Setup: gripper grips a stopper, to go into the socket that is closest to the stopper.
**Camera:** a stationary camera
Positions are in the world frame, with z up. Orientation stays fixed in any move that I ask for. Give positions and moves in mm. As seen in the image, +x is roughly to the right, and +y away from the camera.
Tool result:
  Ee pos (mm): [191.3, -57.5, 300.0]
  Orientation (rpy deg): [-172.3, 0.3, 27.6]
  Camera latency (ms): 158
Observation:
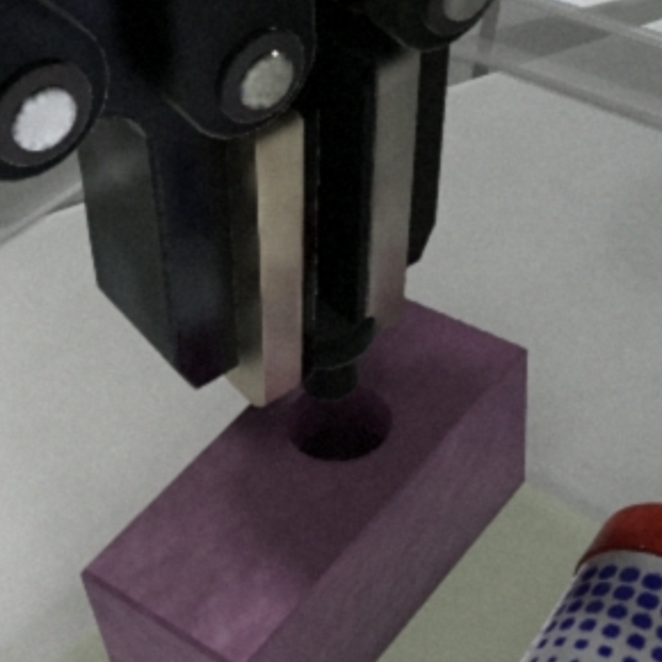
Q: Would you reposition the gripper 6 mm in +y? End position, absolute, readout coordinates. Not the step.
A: [191.3, -51.5, 300.0]
